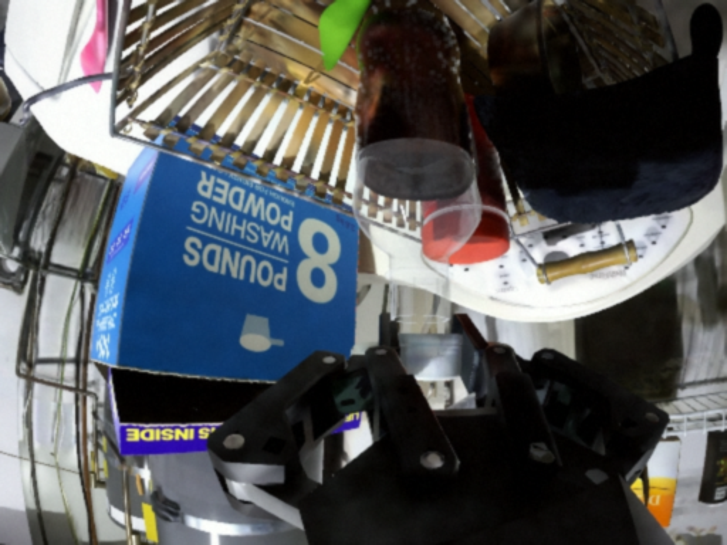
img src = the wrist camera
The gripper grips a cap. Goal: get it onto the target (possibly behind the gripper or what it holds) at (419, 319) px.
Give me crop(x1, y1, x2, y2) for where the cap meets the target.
crop(350, 240, 500, 390)
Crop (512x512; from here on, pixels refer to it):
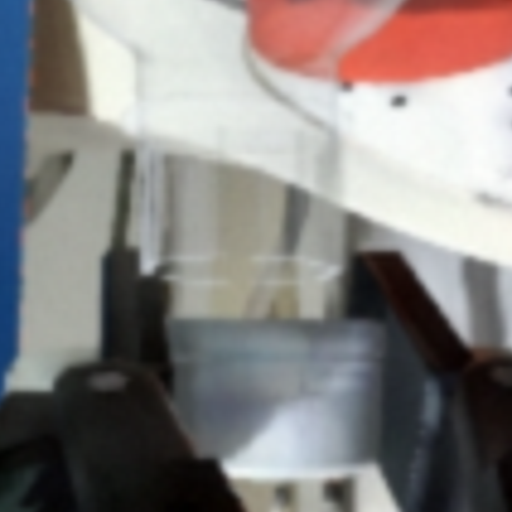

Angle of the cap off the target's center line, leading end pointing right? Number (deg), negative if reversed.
0

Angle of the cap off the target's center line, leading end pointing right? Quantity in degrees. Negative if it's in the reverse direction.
0

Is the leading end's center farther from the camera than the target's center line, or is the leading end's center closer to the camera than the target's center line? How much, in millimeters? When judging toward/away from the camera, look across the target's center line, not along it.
Unclear from this view: somewhere between 4.0 mm closer and 14.0 mm farther. A closer look or another angle would help.

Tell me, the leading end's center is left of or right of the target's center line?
Right

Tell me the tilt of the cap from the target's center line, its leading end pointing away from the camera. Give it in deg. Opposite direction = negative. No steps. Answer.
-4
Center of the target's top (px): (239, 271)
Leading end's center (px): (267, 321)
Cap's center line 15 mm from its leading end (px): (264, 434)
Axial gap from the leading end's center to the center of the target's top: 5.6 mm
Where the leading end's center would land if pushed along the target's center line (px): (268, 279)
